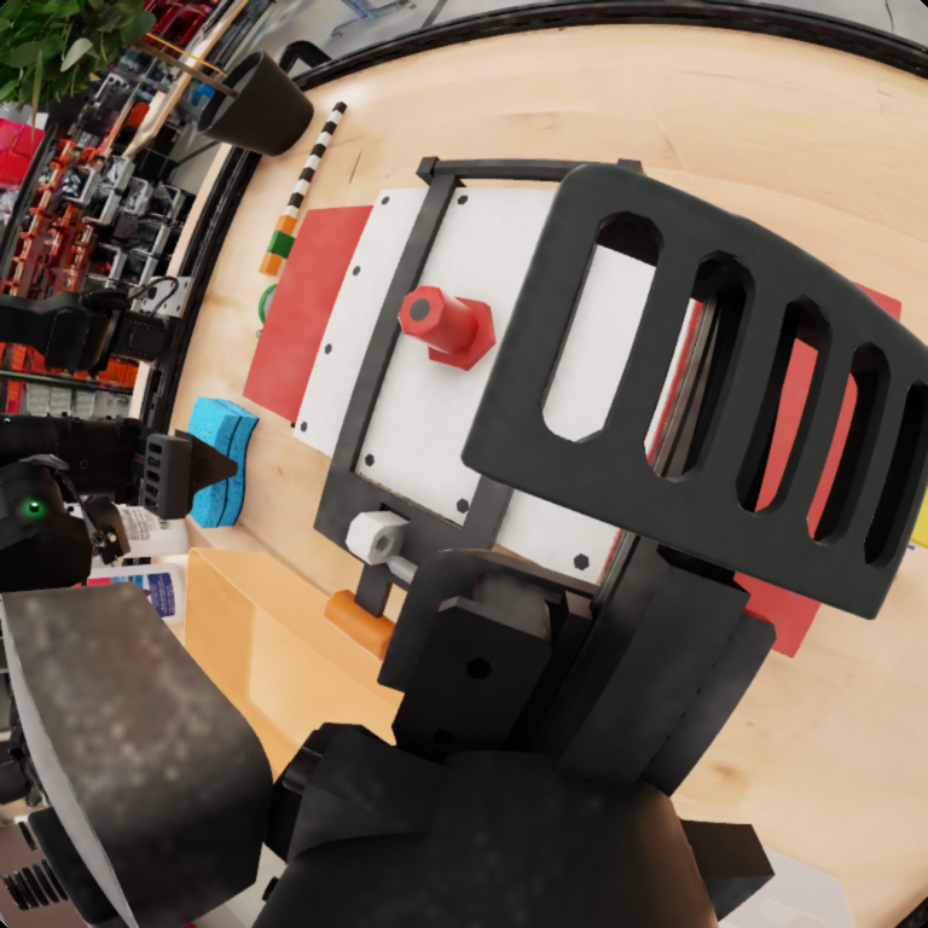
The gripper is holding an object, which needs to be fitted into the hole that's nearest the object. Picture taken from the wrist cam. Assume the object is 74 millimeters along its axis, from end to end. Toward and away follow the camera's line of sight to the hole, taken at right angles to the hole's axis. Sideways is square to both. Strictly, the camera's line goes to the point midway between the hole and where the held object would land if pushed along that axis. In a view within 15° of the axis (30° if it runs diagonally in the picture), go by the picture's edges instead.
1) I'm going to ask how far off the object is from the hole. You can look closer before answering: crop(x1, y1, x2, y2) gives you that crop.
crop(300, 480, 430, 610)
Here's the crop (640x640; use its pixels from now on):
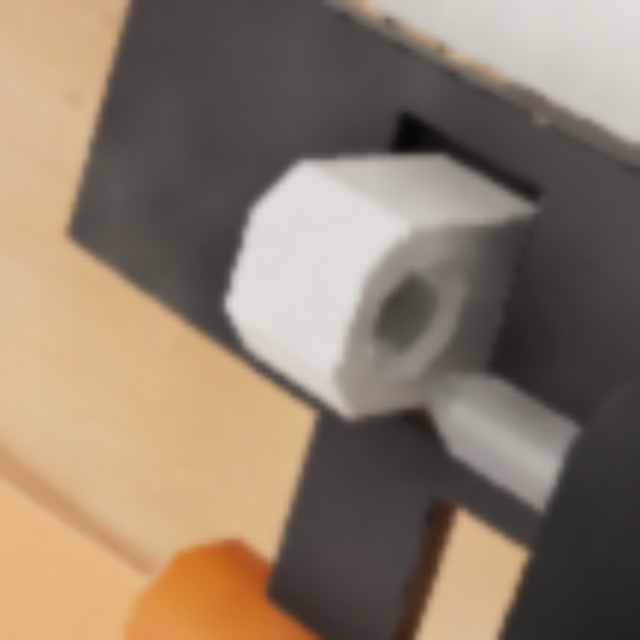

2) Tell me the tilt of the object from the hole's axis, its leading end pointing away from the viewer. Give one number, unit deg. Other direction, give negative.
1

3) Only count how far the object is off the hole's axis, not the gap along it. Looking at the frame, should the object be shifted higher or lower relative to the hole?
Higher

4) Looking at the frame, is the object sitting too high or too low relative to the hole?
Too low

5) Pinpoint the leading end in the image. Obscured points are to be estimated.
(434, 390)

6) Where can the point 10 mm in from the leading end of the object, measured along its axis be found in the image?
(534, 452)

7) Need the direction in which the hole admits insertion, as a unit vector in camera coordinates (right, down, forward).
[-0.81, -0.35, 0.48]

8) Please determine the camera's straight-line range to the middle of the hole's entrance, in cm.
16.5 cm

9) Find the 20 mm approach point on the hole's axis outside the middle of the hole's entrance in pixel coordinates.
(623, 444)

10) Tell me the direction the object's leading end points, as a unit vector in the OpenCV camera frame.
[-0.80, -0.34, 0.49]

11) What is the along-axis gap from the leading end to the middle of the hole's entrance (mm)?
3.5

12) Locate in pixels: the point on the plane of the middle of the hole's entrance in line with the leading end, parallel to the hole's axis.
(401, 369)
